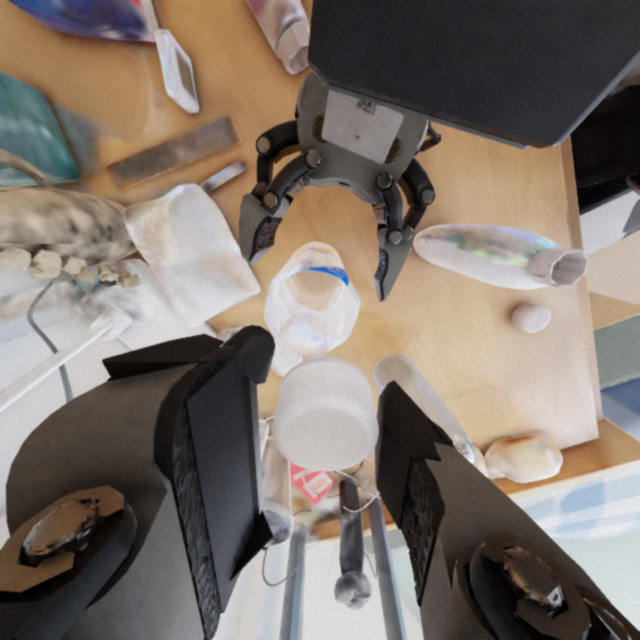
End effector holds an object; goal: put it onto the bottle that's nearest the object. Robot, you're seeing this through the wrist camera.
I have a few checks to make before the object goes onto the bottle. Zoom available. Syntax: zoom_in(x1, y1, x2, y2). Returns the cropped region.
zoom_in(230, 310, 420, 500)
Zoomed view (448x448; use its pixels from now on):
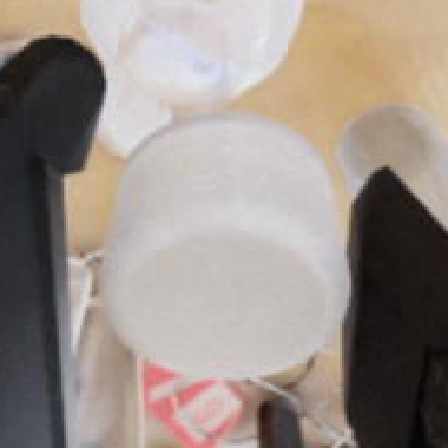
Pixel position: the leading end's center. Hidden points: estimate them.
(224, 197)
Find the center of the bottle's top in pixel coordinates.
(172, 82)
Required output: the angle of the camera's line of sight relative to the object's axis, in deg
43
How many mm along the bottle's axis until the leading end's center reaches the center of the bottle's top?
34.5 mm
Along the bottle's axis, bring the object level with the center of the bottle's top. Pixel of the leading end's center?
(221, 81)
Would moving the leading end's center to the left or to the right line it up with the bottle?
Left
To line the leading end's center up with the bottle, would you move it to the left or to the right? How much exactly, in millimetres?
9.7 mm left
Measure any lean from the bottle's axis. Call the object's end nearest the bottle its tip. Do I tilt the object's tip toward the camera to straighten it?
No.
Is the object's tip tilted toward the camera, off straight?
Yes.
